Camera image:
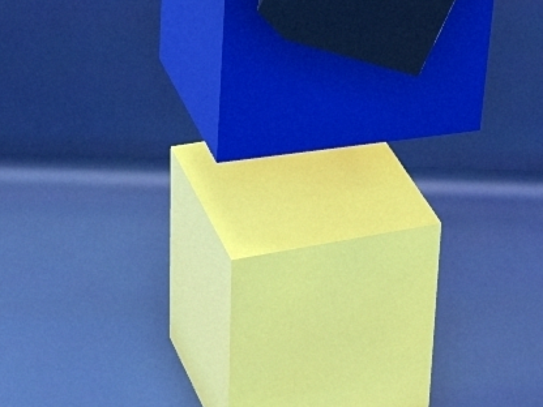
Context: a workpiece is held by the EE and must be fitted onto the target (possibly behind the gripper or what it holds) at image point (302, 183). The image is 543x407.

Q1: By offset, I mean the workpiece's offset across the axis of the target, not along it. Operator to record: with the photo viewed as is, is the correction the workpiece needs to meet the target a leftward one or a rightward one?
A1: Leftward
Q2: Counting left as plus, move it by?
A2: 1.4 mm
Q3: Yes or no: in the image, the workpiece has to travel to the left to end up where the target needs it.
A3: Yes
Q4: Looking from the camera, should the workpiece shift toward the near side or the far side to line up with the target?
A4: Near side
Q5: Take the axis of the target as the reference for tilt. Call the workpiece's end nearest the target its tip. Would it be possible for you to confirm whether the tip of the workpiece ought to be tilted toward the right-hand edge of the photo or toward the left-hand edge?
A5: It ought to be tilted toward the right-hand edge.
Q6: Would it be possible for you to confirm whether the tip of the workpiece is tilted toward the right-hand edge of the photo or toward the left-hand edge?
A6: It is tilted toward the left-hand edge.
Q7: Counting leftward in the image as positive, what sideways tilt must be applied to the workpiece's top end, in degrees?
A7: 2°
